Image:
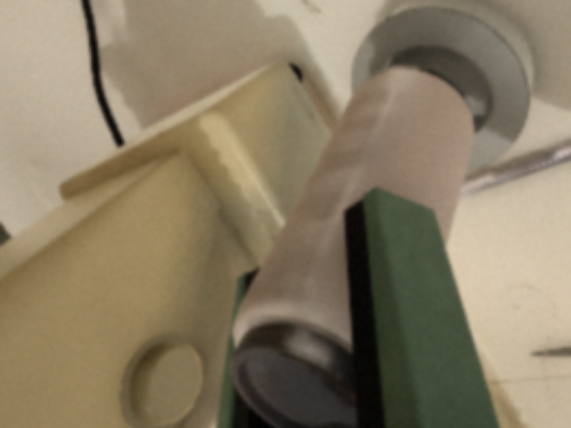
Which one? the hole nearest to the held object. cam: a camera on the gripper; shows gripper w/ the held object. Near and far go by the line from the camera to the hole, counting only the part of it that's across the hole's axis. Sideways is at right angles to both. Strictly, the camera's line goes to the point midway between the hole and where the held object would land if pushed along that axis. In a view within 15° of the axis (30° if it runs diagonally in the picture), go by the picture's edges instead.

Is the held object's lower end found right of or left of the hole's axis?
left
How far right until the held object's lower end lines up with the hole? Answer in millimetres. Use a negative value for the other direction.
4.1
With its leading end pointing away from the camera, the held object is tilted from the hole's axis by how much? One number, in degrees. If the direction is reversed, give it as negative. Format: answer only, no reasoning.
-1.1
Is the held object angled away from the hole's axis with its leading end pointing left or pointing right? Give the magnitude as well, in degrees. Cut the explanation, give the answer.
left, 4.9 deg
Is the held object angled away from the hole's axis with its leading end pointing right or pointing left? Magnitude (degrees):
left, 4.9 deg
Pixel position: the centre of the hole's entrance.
(433, 95)
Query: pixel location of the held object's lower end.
(412, 113)
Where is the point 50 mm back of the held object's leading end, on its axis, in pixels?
(385, 180)
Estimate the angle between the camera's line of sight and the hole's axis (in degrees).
27.7 deg
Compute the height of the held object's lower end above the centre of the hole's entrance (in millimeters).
24.1 mm
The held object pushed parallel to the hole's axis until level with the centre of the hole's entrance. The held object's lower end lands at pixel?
(425, 92)
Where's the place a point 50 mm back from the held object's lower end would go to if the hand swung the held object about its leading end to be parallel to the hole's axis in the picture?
(376, 172)
